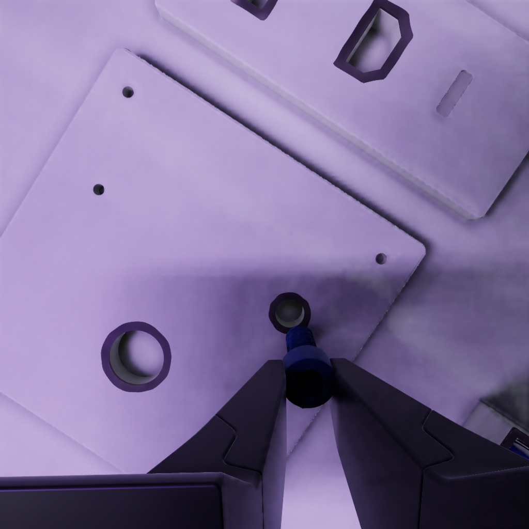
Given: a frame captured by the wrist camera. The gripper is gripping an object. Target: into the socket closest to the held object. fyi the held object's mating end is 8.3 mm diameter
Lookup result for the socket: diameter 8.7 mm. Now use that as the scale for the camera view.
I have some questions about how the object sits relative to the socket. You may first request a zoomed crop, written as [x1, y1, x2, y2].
[230, 280, 350, 400]
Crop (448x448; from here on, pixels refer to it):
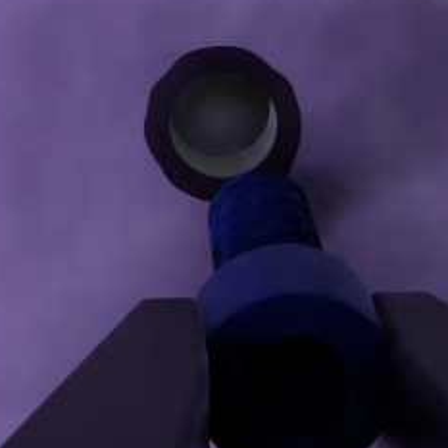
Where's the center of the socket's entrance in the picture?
(223, 125)
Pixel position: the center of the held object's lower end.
(258, 216)
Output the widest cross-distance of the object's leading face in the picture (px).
103
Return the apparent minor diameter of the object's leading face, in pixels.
97
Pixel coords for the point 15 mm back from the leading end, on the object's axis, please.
(275, 297)
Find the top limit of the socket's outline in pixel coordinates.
(223, 71)
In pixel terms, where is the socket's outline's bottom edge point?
(223, 179)
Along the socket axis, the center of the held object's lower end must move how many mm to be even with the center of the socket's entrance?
Unclear from nearly end-on: about 0 to 4 mm. A side view would help.
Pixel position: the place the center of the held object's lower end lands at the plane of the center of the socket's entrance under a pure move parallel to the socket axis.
(257, 211)
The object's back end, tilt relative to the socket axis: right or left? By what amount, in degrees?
1 degree right
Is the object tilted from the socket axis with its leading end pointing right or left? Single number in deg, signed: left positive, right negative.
1
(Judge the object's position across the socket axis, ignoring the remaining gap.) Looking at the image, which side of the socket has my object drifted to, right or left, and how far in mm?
Right, 2.8 mm
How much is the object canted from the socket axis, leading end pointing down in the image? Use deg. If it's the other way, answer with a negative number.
-9
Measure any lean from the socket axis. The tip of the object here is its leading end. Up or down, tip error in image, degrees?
Up 9°
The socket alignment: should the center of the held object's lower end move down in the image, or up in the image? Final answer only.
Up
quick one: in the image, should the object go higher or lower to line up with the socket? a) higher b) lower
a
